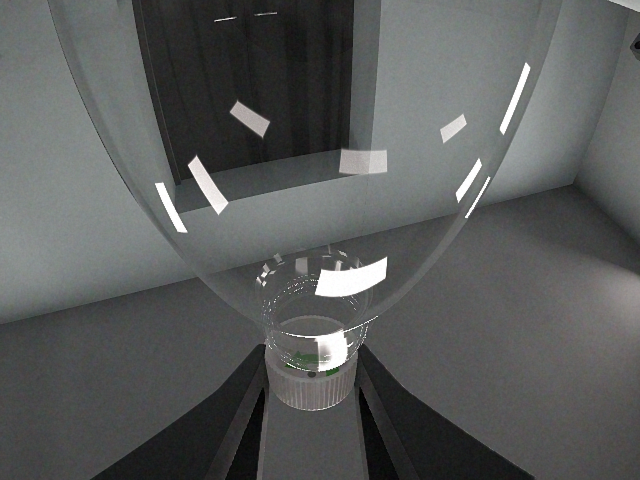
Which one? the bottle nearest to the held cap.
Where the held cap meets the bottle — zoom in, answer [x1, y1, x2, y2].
[220, 250, 390, 420]
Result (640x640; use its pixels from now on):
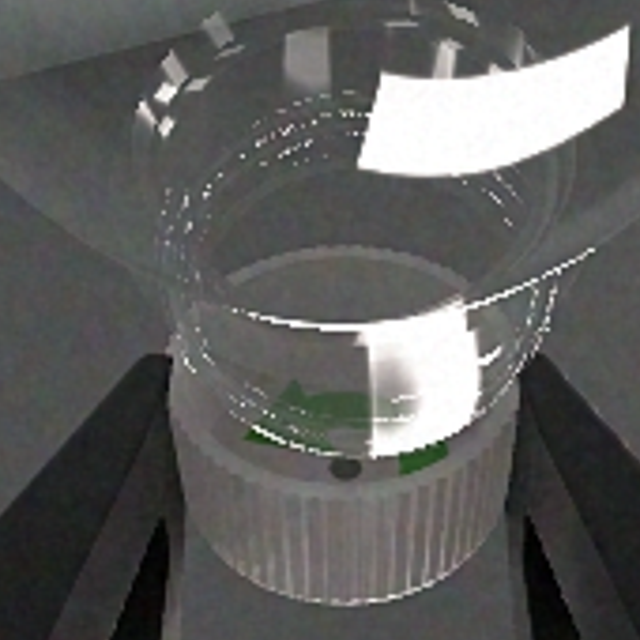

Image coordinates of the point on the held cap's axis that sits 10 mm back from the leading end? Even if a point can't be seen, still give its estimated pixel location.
[344, 434]

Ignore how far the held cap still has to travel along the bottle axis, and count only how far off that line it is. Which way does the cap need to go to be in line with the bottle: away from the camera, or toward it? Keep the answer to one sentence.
It needs to go toward the camera.

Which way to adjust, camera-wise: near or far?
Near.

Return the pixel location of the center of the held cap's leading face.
[343, 360]

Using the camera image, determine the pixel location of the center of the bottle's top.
[358, 296]

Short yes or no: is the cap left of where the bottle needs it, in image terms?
Yes

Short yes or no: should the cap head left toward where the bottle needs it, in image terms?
No

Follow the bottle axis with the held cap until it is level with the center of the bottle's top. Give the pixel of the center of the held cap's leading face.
[338, 279]

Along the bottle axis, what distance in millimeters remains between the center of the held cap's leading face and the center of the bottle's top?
13.9 mm

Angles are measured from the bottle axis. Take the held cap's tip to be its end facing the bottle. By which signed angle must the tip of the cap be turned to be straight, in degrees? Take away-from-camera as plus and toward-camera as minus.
-17°

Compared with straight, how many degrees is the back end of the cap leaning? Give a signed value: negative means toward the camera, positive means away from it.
-17°

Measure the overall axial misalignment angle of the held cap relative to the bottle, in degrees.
17
